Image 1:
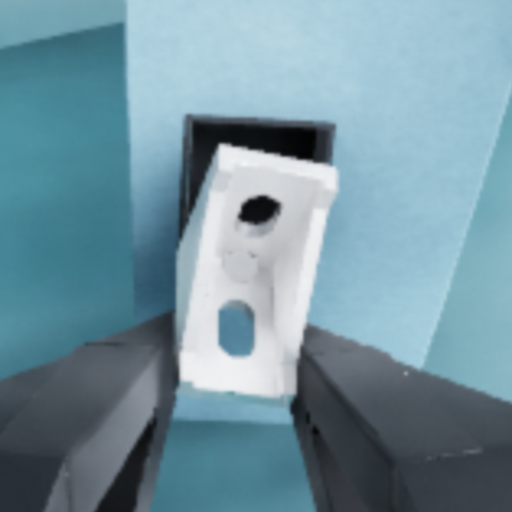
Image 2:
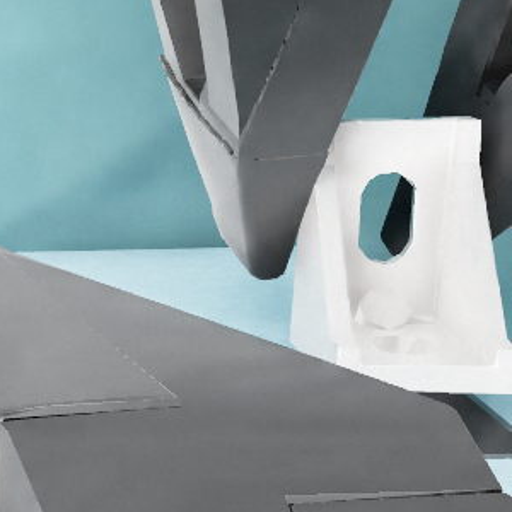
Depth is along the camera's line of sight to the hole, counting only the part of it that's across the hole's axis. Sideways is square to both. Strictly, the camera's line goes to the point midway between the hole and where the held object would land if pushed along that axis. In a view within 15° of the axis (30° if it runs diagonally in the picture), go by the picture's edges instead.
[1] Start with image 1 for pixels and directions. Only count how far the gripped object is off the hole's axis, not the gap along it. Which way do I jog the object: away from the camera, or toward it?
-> away

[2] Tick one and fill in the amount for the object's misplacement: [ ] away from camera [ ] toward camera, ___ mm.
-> Toward camera, 2.6 mm

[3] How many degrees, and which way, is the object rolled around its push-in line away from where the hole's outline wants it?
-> 11° clockwise.

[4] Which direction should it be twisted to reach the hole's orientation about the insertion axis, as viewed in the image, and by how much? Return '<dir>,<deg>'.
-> counterclockwise,11

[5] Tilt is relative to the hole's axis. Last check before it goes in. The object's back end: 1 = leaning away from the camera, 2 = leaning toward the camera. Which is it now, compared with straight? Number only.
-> 1

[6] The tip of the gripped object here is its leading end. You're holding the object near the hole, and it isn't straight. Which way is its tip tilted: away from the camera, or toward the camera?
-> toward

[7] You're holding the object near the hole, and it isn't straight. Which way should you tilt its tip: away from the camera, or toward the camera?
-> away

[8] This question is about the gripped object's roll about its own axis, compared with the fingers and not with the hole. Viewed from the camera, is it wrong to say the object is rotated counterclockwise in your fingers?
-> Yes

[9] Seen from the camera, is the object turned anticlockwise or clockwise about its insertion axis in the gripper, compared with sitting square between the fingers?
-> Clockwise
